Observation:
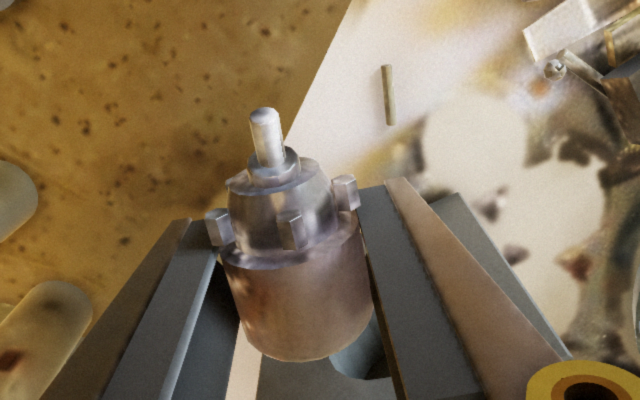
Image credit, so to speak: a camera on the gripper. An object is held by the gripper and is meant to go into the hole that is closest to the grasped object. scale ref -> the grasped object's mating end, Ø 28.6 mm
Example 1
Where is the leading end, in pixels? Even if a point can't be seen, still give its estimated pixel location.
(310, 320)
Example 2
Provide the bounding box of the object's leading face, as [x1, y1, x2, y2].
[249, 283, 373, 365]
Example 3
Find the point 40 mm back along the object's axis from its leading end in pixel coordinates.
(268, 152)
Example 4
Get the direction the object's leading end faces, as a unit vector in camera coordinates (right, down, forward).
[0.19, 0.89, 0.42]
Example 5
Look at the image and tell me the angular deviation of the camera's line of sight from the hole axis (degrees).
55°
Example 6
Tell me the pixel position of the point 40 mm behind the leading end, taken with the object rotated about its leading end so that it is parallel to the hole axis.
(220, 164)
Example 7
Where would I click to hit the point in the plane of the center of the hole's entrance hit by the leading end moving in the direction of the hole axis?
(344, 378)
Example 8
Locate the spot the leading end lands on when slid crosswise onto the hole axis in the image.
(361, 270)
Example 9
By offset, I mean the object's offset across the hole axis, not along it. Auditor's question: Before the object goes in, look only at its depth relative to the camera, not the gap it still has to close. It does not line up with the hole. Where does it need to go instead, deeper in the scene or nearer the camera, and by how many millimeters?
Deeper in the scene, 8.7 mm
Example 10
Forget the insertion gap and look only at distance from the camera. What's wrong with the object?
Too close to the camera.
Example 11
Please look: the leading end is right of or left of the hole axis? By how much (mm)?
left, 15.6 mm
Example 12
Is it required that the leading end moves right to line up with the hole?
yes
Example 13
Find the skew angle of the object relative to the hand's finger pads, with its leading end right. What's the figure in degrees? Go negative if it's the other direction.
1
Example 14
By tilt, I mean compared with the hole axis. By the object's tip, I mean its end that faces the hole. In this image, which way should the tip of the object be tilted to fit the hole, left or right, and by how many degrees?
Right, 14 degrees
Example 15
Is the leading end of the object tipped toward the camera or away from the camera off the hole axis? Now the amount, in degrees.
away, 6°
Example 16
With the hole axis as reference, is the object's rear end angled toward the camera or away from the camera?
toward
